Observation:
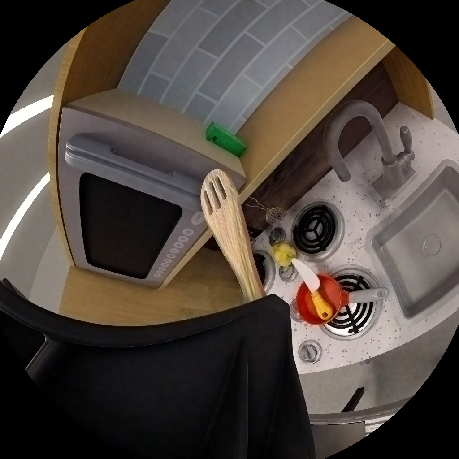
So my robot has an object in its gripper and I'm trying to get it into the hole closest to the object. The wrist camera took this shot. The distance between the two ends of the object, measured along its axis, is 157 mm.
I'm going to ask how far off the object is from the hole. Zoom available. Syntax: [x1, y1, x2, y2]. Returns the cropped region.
[80, 90, 310, 320]
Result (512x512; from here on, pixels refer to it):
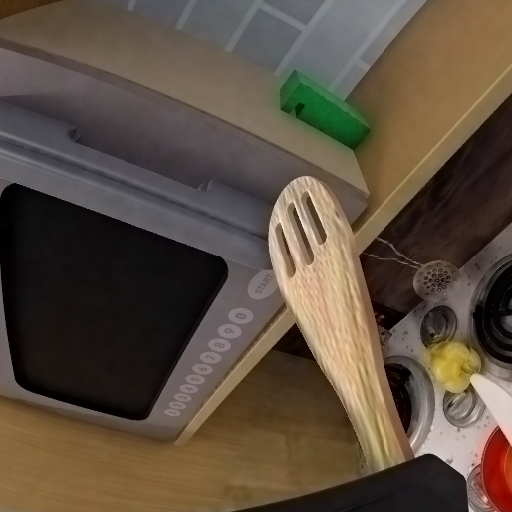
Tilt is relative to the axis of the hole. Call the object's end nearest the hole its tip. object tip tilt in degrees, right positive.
-7
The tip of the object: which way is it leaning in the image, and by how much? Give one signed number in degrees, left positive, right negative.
7°
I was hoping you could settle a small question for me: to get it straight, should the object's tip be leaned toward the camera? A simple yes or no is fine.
No
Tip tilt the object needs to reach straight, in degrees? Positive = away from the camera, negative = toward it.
+8°
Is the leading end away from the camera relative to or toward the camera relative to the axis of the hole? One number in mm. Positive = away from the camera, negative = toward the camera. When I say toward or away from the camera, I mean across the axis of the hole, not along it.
-3.9
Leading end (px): (285, 190)
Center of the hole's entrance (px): (283, 127)
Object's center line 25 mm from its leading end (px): (303, 236)
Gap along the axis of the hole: 78.2 mm
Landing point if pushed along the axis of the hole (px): (276, 121)
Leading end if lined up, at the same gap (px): (296, 198)
